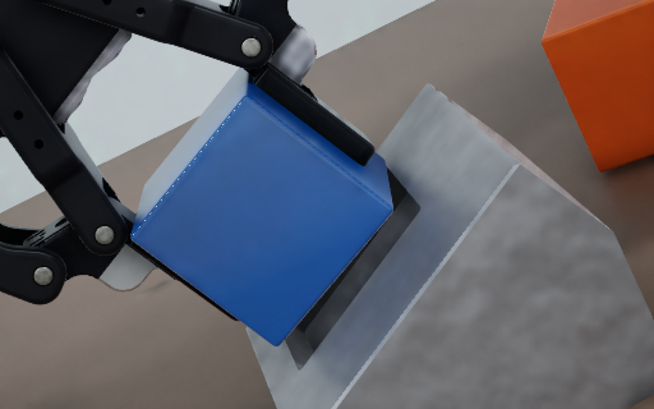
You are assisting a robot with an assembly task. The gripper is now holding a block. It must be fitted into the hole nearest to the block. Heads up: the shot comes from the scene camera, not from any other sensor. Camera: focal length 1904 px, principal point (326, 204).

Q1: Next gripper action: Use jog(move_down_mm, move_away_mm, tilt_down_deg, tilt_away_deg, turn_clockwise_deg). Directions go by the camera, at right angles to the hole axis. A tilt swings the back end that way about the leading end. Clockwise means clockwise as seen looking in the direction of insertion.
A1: jog(0.9, -0.5, 3, -5, -7)
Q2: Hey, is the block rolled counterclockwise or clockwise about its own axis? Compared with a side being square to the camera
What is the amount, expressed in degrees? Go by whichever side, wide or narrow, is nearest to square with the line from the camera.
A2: clockwise, 13 deg
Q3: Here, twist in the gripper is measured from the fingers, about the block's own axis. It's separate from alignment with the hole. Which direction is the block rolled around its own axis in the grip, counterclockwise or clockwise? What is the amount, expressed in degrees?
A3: clockwise, 7 deg
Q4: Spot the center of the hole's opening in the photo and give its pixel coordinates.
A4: (342, 262)
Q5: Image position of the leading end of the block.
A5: (334, 252)
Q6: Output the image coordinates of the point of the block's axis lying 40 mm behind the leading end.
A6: (218, 163)
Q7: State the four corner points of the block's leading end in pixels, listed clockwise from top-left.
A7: (387, 160), (396, 210), (277, 350), (278, 289)
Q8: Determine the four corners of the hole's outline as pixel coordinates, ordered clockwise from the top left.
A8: (382, 160), (421, 208), (299, 372), (271, 310)
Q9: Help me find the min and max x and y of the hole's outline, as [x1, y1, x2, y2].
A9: [271, 160, 421, 372]
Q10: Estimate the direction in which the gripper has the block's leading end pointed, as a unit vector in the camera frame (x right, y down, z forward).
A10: [0.78, 0.60, 0.19]
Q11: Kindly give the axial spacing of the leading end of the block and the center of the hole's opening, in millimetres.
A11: 3.4 mm
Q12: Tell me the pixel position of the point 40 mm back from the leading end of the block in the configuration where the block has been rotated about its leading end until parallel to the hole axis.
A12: (215, 170)
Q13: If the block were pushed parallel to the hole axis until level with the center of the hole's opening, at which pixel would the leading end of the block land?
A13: (343, 258)
